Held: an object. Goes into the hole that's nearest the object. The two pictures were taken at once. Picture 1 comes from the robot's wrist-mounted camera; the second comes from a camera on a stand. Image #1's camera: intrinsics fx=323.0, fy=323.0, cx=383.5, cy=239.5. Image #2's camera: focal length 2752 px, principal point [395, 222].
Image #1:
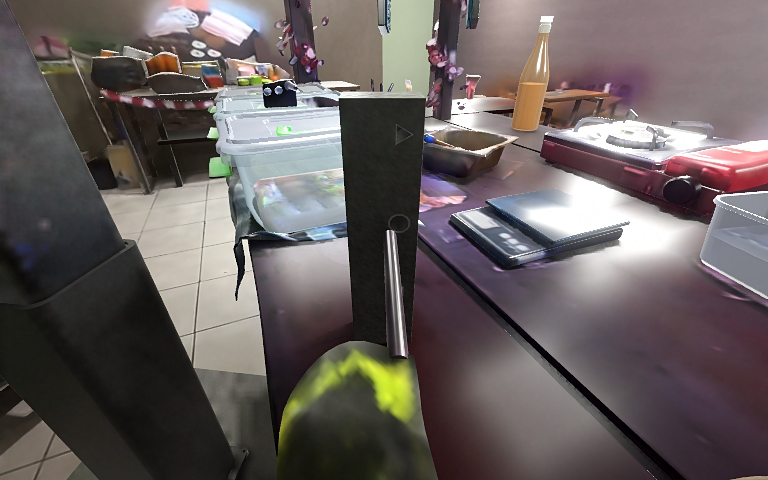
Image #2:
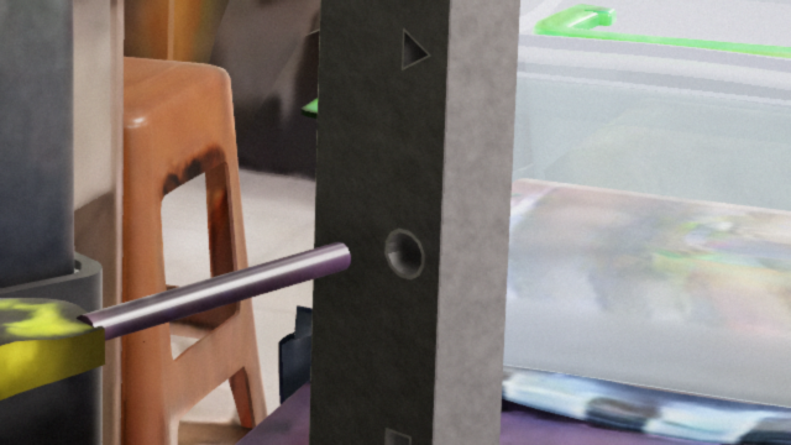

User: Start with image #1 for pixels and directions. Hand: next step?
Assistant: Move the object 7.0 mm right and 2.5 mm to the far side. Then slide it straight in.
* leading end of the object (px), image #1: [389, 235]
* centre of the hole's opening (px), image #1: [399, 223]
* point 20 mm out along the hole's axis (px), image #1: [401, 239]
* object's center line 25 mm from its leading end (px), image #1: [392, 258]
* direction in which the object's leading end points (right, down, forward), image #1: [-0.05, -0.52, 0.85]
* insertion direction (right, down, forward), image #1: [-0.03, -0.51, 0.86]
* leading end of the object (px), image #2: [340, 256]
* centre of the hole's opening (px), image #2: [404, 254]
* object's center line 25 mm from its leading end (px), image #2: [277, 276]
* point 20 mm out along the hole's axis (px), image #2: [355, 268]
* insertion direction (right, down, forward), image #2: [0.66, -0.19, 0.72]
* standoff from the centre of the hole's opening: 18.2 mm
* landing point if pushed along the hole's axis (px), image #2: [385, 242]
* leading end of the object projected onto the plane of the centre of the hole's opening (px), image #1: [388, 221]
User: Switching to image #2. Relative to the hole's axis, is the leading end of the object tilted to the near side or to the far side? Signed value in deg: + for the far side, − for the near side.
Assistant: 0
